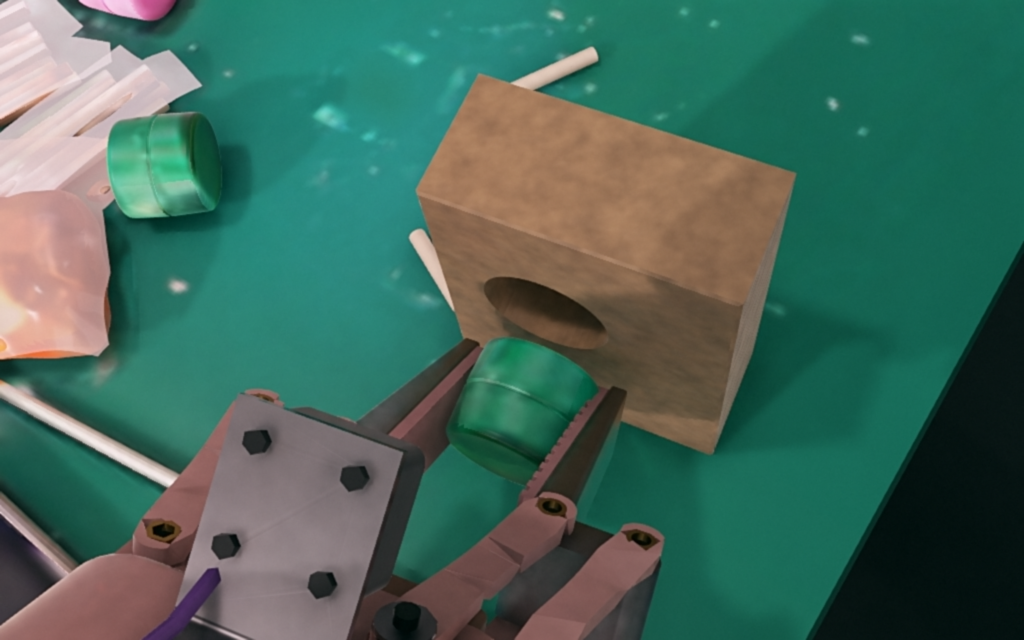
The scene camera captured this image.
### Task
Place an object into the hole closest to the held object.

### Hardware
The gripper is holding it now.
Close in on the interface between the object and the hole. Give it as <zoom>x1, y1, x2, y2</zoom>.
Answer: <zoom>350, 140, 670, 460</zoom>
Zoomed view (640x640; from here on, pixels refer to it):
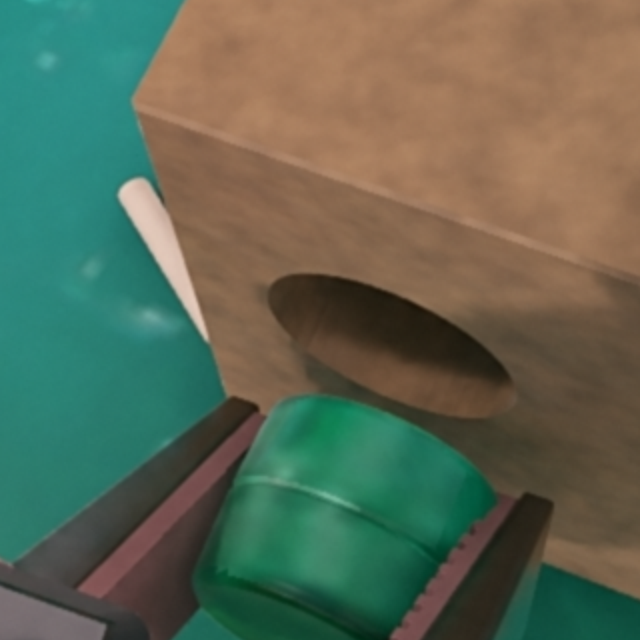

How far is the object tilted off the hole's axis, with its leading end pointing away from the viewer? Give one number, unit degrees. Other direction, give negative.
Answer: 0

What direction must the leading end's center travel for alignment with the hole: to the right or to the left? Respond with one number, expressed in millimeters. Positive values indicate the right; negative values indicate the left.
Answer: -5.5

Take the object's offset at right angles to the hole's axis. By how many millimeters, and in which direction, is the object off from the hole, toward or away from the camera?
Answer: 7.3 mm away from the camera

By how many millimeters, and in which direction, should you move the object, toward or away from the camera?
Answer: 7.3 mm toward the camera

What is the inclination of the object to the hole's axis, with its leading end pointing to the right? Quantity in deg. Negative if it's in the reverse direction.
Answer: 1
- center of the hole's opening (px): (390, 347)
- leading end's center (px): (388, 456)
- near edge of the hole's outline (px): (411, 299)
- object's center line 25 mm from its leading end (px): (303, 631)
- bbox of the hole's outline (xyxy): [267, 273, 516, 418]
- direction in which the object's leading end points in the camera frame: [0.42, -0.84, 0.35]
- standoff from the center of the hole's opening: 10.5 mm
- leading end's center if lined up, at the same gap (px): (356, 419)
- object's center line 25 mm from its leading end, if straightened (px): (307, 633)
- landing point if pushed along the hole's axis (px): (421, 385)
